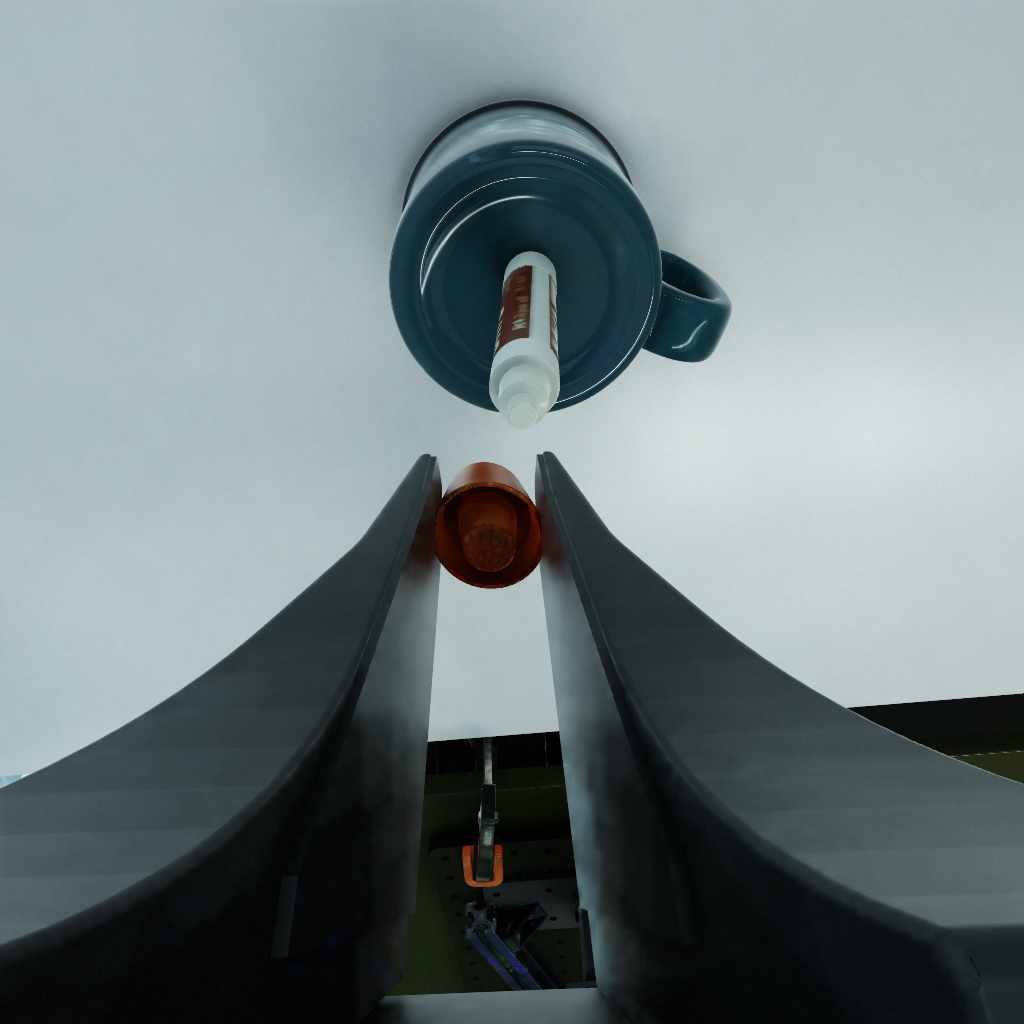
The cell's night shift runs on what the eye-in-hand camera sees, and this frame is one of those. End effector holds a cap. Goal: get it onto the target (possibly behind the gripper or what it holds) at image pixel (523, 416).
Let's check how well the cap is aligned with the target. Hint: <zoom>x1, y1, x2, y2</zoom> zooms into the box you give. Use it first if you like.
<zoom>360, 310, 680, 630</zoom>
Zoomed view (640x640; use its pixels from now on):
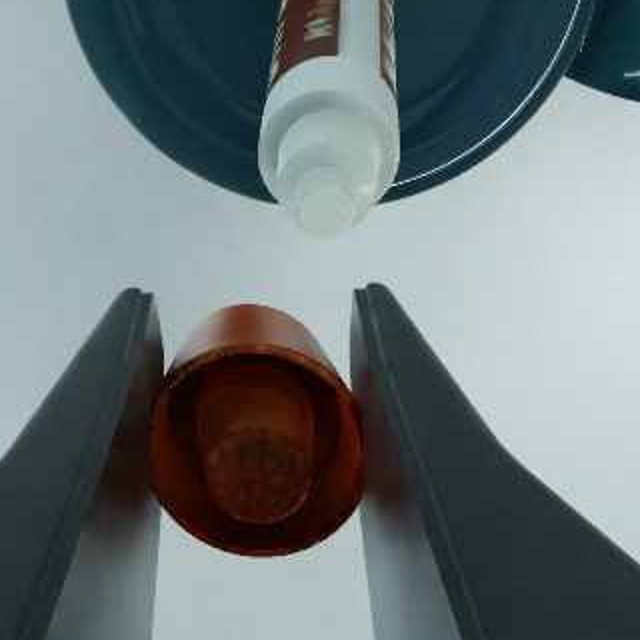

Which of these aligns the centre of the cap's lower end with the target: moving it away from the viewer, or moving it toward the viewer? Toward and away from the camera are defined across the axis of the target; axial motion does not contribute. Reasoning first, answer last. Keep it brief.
Leading end at x=253, y=377, target at x=326, y=213
Gap along the axis ≈ 31.2 mm
Pushed straight on, it lands at x=256, y=228
Its miss has a component of 13.8 px away from the viewer
Scale that way ≈ 8.07 px/mm
Offset = 13.8 / 8.07 = 1.7 mm
Answer: toward

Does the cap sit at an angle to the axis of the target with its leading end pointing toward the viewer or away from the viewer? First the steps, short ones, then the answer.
If it were straight, the cap would be seen about 32° from end-on
It's seen about 18° from end-on
Its rear end leans 32 - 18 = 14° toward the viewer, so its leading end points away from the viewer
Answer: away

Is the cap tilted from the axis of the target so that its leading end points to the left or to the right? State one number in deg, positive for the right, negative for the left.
1

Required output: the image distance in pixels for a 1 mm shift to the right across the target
9.0

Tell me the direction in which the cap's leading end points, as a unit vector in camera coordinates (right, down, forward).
[0.01, -0.33, 0.94]

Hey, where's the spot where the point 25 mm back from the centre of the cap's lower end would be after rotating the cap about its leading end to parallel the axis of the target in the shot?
x=249, y=543

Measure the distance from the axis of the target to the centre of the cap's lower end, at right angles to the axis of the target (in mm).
8.0 mm
